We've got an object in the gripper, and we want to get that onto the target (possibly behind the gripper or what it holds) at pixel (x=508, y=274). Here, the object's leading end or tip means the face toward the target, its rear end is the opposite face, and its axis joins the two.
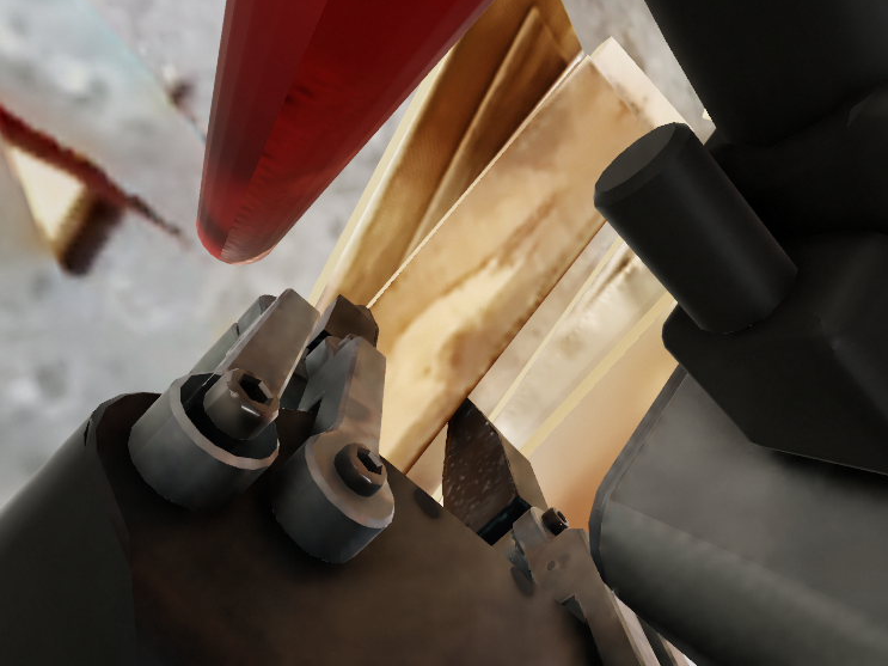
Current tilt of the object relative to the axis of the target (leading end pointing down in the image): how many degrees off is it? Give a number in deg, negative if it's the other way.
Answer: 1.4
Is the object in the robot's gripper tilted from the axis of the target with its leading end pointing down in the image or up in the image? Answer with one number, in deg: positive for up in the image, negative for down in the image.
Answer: -1.4
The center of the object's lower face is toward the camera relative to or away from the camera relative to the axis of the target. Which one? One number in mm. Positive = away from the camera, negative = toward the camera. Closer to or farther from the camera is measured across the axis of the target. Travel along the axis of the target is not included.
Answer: -23.3
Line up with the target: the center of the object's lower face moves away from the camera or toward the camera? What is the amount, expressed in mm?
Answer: Away, 23.3 mm
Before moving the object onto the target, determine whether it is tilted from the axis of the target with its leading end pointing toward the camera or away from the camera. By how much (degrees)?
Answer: Toward, 1.4 degrees
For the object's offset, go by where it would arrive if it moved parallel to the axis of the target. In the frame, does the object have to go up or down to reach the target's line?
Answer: It has to go up in the frame.
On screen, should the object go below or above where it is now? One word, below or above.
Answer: above
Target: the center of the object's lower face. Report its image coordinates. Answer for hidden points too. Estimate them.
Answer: [464, 297]
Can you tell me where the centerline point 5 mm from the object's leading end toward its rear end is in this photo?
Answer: [470, 296]
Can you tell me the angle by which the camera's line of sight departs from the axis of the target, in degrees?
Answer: 27.7 degrees
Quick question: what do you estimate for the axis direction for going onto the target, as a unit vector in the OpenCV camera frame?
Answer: [-0.38, 0.01, 0.93]
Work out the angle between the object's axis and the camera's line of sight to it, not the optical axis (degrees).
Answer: 24.2 degrees
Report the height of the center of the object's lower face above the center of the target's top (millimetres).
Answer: 11.3 mm
